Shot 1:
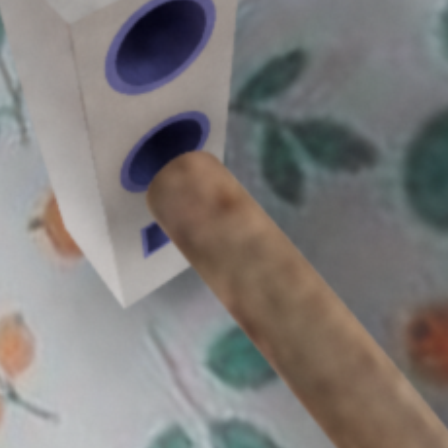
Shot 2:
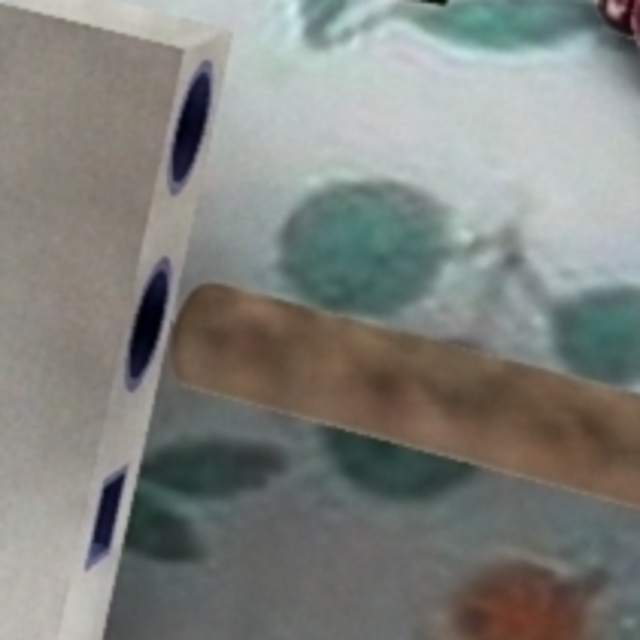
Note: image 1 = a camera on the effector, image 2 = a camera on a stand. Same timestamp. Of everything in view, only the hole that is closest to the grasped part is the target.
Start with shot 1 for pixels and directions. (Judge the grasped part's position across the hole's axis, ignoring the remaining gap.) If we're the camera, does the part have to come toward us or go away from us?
away from us

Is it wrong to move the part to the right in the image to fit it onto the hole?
No
